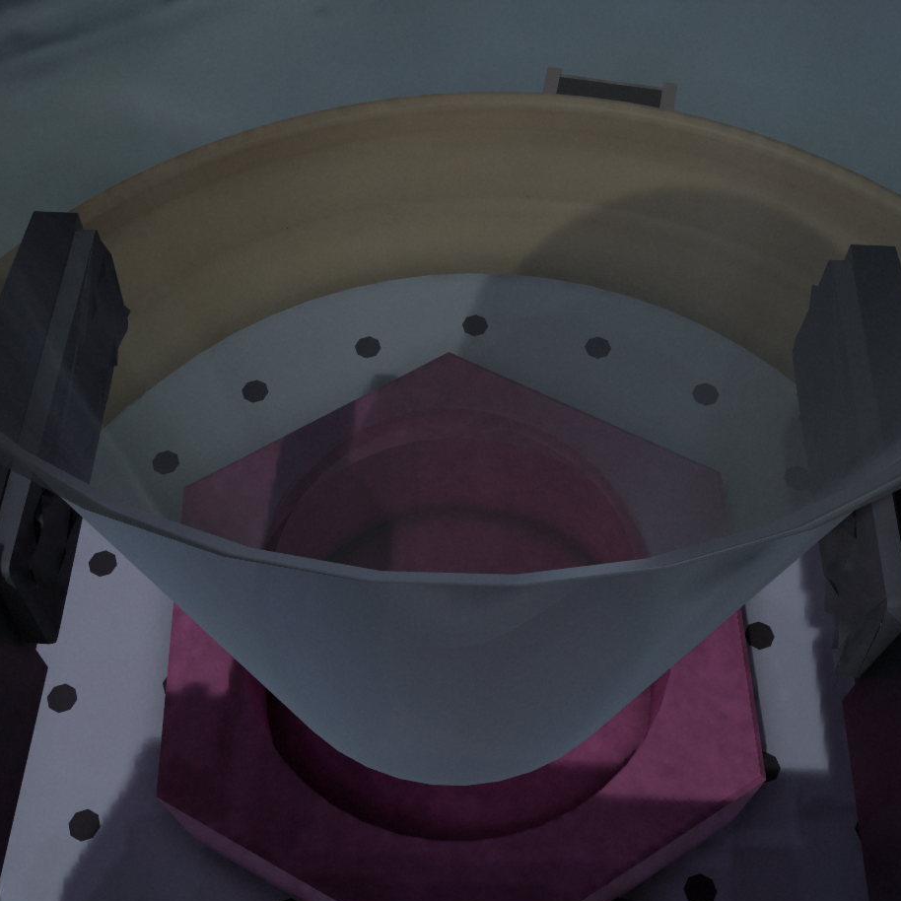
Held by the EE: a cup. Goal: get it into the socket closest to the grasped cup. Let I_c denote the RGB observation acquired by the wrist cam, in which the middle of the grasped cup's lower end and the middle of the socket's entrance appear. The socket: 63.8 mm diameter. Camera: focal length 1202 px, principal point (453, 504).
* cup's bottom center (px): (455, 587)
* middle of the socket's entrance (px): (456, 622)
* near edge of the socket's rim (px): (462, 841)
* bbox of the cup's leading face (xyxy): [260, 415, 649, 784]
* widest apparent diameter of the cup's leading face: 389 px
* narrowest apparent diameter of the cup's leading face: 366 px
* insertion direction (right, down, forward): [0.01, 0.47, 0.88]
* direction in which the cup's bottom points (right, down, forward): [0.00, 0.40, 0.92]
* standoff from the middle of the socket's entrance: 11 mm
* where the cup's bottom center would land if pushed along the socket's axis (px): (455, 618)
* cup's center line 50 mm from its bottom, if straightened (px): (450, 392)
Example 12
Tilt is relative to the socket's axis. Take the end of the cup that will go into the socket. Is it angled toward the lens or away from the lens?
Away from the lens
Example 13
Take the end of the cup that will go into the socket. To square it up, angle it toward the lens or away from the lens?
Toward the lens
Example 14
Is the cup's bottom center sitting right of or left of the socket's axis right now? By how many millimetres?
0 mm
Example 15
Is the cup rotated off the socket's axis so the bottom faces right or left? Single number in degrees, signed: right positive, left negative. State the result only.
-0.7
